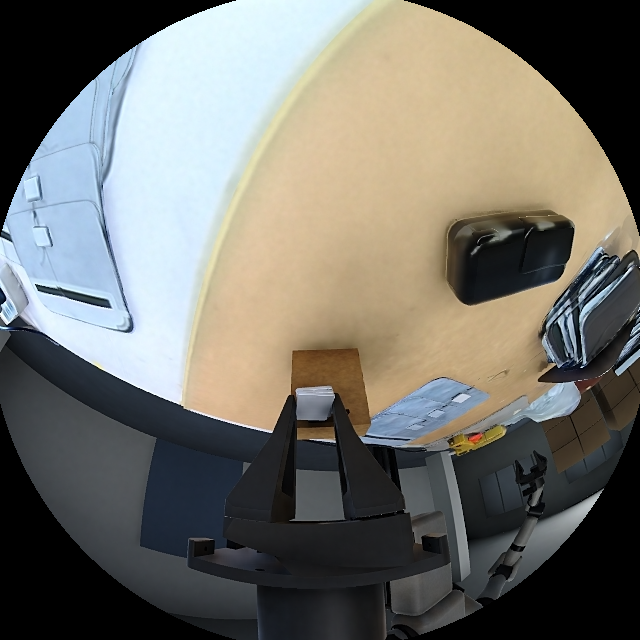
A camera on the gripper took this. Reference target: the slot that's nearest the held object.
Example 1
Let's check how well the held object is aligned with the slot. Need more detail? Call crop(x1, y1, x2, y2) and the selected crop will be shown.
crop(250, 370, 360, 480)
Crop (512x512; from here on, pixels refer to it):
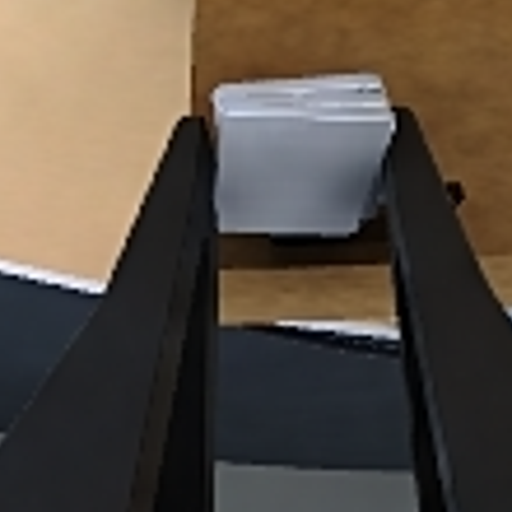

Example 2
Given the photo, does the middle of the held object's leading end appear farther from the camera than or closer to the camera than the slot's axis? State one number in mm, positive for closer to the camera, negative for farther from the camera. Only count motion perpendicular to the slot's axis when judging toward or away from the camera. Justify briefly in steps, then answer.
Leading end at (303, 218), slot at (368, 215)
Gap along the axis ≈ 0.1 mm
Pushed straight in, it lands at (303, 218)
Its miss has a component of 4.9 px closer to the camera
Scale that way ≈ 6.17 px/mm
Offset = 4.9 / 6.17 = 0.8 mm
Answer: 0.8

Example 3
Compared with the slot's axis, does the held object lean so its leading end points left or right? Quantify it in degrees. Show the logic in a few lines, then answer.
Leading end at (303, 218)
30 mm back along its center line: (301, 115)
If it were straight, that would be at (299, 127)
The difference has a component of 2.0 px right
At about 8.18 px/mm, that's 2.0 / 8.18 = 0.2 mm
Its back end leans asin(0.2 / 30) = 0° that way
Answer: 0 degrees

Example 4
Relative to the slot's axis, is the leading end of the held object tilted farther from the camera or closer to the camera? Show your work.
Leading end at (303, 218)
30 mm back along its center line: (301, 115)
If it were straight, that would be at (299, 127)
The difference has a component of 11.7 px farther from the camera
At about 7.14 px/mm, that's 11.7 / 7.14 = 1.6 mm
Its back end leans asin(1.6 / 30) = 3° that way, so its leading end points closer to the camera
Answer: closer

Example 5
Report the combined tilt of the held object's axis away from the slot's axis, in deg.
3
